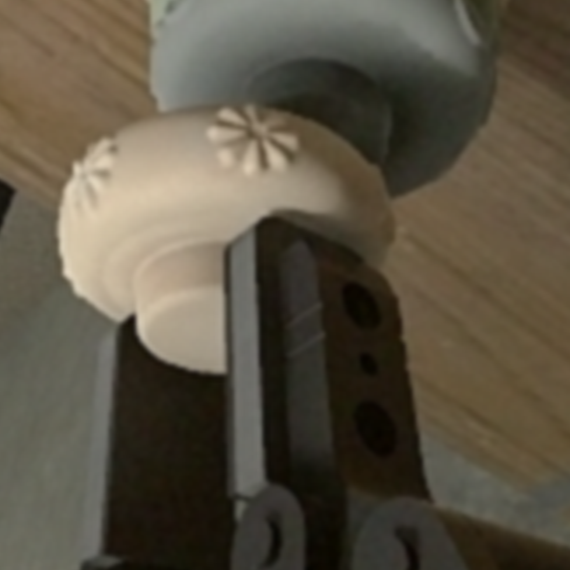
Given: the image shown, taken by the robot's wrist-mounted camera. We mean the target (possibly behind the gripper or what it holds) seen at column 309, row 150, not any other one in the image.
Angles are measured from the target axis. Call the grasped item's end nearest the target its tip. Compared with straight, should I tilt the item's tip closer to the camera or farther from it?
Farther from the camera.

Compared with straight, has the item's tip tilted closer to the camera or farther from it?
Closer to the camera.

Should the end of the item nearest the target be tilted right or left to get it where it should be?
right

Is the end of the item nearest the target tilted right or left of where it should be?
left

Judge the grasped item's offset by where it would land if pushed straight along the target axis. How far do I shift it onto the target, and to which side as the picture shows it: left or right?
13.1 mm to the right
